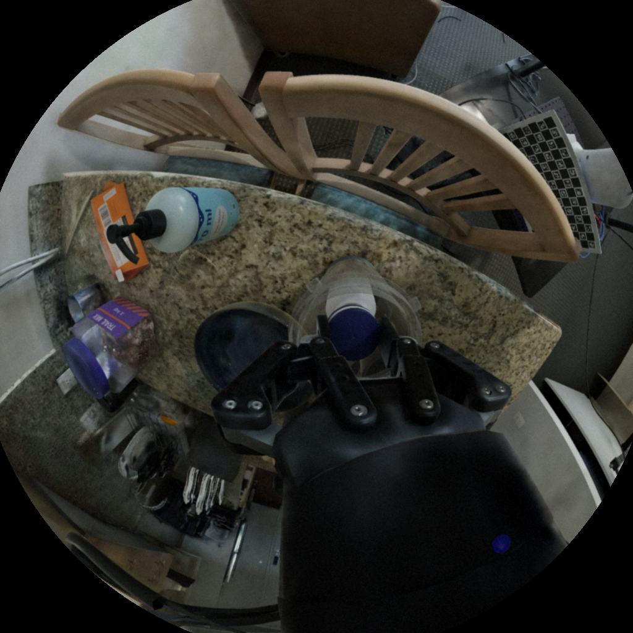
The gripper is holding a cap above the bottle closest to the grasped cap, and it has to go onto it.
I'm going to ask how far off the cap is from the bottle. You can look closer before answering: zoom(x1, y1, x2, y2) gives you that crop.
zoom(300, 250, 420, 370)
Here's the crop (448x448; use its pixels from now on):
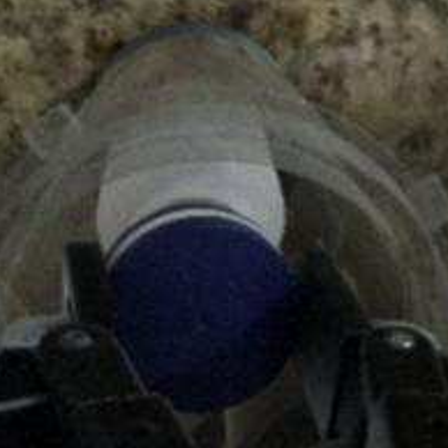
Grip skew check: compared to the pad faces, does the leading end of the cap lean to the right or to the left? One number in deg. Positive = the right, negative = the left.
1
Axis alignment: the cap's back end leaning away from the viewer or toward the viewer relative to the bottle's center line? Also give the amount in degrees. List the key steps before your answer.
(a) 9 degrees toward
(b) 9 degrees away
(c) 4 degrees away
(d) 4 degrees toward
Leading end at (192, 298)
10 mm back along its center line: (200, 316)
If it were straight, that would be at (193, 324)
The difference has a component of 7.1 px toward the viewer
At about 4.42 px/mm, that's 7.1 / 4.42 = 1.6 mm
Its back end leans asin(1.6 / 10) = 9° that way, so its leading end points away from the viewer
So: a
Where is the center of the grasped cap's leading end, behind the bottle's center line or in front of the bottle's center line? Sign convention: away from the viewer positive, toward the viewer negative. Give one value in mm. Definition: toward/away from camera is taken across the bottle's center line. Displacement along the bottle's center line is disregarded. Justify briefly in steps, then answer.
Leading end at (192, 298), bottle at (192, 256)
Gap along the axis ≈ 36.1 mm
Pushed straight on, it lands at (189, 223)
Its miss has a component of 32.6 px toward the viewer
Scale that way ≈ 3.71 px/mm
Offset = 32.6 / 3.71 = 8.8 mm
So: -8.8
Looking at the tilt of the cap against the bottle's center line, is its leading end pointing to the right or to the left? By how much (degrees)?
left, 8 degrees
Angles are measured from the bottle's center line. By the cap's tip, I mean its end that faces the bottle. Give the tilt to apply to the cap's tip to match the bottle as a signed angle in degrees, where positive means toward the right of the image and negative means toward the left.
+8°
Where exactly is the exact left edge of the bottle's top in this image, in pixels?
(127, 258)
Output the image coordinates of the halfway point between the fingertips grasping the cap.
(192, 286)
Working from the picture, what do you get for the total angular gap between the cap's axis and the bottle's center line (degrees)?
12 degrees
